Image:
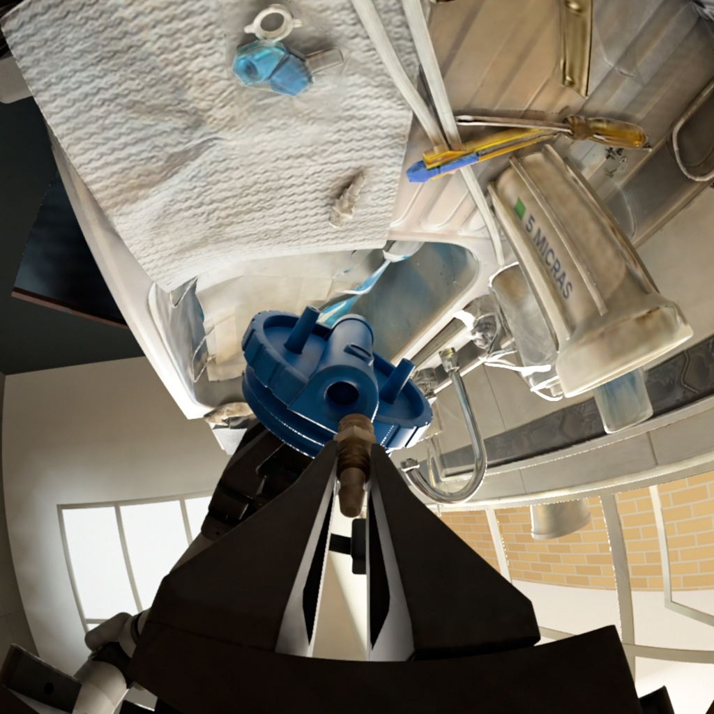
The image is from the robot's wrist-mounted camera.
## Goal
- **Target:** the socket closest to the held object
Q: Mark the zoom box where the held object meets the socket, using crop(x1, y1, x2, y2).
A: crop(280, 320, 460, 500)
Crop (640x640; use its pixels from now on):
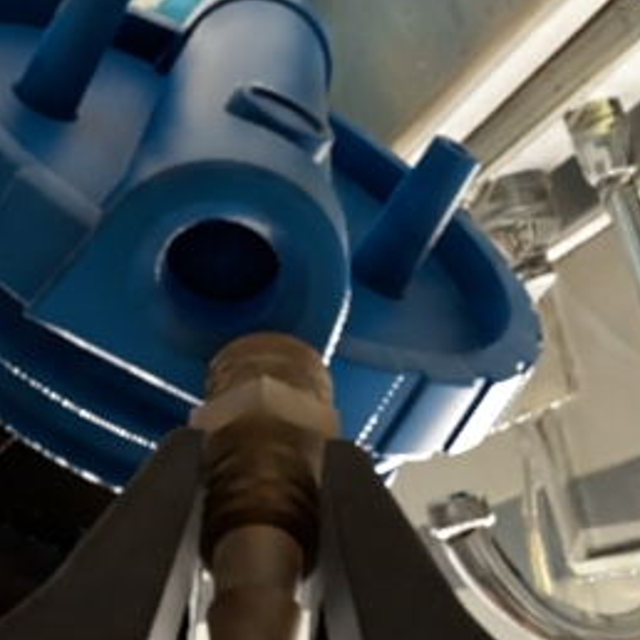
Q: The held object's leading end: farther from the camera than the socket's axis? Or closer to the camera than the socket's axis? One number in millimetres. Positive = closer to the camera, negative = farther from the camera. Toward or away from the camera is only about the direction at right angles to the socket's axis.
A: -9.3
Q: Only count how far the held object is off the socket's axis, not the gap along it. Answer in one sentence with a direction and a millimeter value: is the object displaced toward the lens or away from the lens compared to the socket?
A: It is displaced 9.3 mm away from the lens.
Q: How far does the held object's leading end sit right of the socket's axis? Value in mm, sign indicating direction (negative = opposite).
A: 6.4
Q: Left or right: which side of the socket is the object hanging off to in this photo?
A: right
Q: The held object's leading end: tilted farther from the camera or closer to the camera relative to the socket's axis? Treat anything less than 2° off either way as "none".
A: Closer
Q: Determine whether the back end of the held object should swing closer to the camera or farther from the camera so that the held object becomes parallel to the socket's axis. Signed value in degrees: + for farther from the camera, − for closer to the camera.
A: -4
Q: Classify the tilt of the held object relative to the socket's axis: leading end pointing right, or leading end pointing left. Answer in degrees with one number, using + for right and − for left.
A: 0
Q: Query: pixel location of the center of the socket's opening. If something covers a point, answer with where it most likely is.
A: [218, 285]
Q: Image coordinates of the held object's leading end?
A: [269, 383]
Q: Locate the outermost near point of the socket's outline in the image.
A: [225, 210]
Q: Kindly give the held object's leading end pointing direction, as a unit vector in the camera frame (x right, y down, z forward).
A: [0.03, -0.35, 0.93]
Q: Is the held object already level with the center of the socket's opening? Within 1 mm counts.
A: No
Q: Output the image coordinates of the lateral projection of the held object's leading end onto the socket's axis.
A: [216, 299]
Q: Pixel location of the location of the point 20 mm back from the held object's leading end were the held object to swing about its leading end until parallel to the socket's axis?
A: [263, 484]
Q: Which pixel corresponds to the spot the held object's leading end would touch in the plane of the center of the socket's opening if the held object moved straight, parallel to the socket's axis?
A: [270, 367]
